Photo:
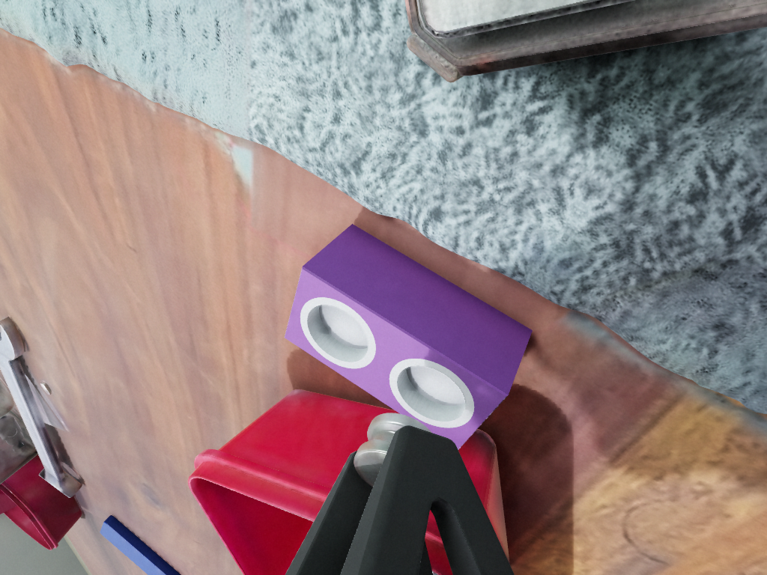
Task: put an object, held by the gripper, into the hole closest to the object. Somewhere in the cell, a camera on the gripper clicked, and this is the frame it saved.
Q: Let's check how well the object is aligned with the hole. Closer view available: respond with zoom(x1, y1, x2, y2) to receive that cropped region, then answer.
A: zoom(330, 270, 540, 480)
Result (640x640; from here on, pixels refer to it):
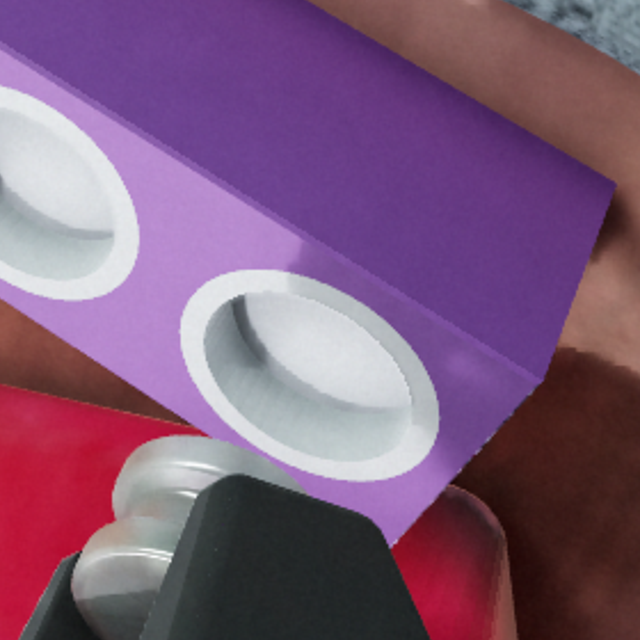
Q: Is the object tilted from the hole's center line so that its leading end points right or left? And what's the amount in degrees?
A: left, 6 degrees
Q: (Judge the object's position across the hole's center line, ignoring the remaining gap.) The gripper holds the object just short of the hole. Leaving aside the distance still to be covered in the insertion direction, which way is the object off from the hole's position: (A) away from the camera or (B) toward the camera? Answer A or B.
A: B
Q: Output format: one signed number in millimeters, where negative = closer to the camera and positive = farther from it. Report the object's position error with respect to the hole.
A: -9
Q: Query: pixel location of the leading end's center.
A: (225, 507)
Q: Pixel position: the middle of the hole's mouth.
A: (304, 378)
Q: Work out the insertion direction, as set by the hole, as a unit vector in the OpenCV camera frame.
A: [0.45, -0.52, 0.72]
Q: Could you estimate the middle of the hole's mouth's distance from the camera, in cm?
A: 13.7 cm
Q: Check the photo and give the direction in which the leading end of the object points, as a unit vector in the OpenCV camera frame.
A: [0.36, -0.57, 0.74]
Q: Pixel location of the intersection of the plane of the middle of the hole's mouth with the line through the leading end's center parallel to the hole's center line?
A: (330, 318)
